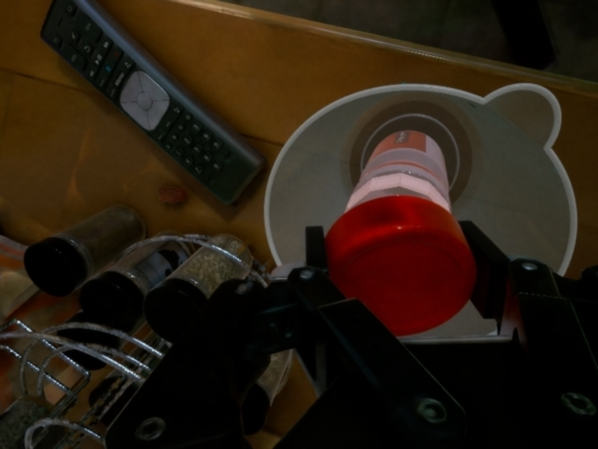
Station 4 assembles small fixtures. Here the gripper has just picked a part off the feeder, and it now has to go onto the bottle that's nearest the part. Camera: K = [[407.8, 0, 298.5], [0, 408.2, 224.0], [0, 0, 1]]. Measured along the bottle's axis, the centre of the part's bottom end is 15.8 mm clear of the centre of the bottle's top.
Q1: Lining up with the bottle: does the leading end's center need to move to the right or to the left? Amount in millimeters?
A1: 0.5 mm right

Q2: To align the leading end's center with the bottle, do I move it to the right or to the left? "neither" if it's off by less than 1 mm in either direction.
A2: neither

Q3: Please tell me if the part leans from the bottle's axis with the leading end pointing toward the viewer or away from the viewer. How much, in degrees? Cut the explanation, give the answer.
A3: 13° toward

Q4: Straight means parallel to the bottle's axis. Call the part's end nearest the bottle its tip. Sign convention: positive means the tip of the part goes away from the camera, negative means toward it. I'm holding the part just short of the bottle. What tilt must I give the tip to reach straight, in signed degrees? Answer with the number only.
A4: 13

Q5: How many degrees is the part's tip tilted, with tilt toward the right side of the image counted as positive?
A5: -13°

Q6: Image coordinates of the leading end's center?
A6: (391, 253)

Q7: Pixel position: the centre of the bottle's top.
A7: (394, 237)

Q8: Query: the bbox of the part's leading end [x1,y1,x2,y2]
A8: [321, 194, 463, 302]

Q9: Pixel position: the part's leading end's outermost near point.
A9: (403, 194)

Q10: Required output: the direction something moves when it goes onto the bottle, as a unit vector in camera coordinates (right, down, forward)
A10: [0.26, -0.37, 0.89]

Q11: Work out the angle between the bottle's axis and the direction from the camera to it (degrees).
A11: 24

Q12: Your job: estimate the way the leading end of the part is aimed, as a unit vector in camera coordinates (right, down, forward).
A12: [0.03, -0.58, 0.81]

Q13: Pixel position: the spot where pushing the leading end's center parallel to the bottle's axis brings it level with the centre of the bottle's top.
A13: (393, 237)

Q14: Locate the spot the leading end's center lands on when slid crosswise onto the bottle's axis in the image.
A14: (392, 254)

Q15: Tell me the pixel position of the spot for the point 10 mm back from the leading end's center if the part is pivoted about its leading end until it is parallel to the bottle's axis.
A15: (389, 265)
